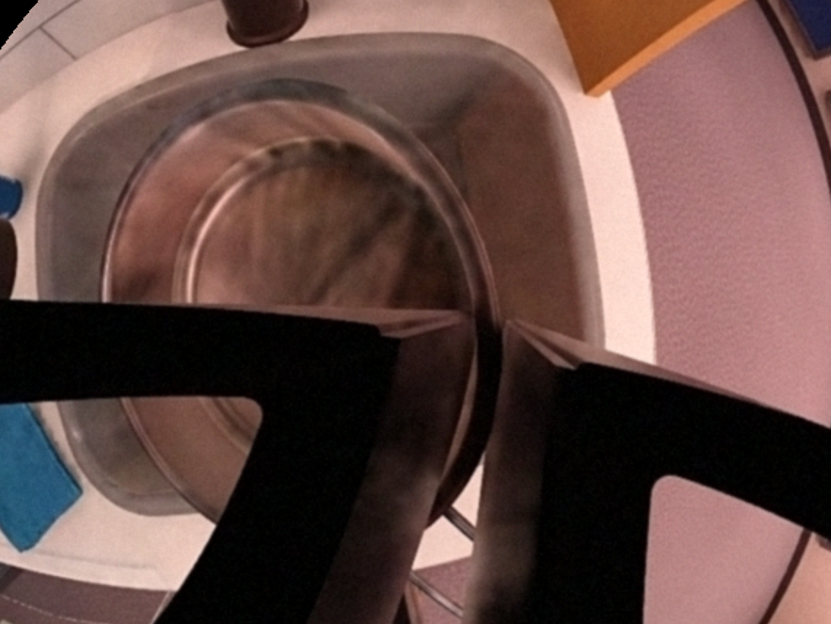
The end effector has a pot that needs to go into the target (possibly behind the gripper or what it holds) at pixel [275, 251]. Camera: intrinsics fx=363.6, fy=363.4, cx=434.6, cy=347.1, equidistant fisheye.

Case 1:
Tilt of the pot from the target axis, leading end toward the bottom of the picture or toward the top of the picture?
up

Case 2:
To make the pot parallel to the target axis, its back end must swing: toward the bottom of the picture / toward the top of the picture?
up

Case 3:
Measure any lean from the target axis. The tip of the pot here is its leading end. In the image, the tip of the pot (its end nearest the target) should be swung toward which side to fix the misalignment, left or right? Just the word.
left

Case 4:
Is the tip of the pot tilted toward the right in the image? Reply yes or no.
yes

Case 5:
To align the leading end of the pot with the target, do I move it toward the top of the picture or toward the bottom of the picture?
up

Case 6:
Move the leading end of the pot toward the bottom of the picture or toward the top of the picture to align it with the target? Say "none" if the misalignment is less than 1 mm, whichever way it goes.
up

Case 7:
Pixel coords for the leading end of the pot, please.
(301, 321)

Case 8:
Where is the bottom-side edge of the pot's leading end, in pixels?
(322, 469)

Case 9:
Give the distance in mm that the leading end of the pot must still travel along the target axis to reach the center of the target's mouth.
30.4 mm

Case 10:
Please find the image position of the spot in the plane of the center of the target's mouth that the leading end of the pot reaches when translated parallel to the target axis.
(315, 317)
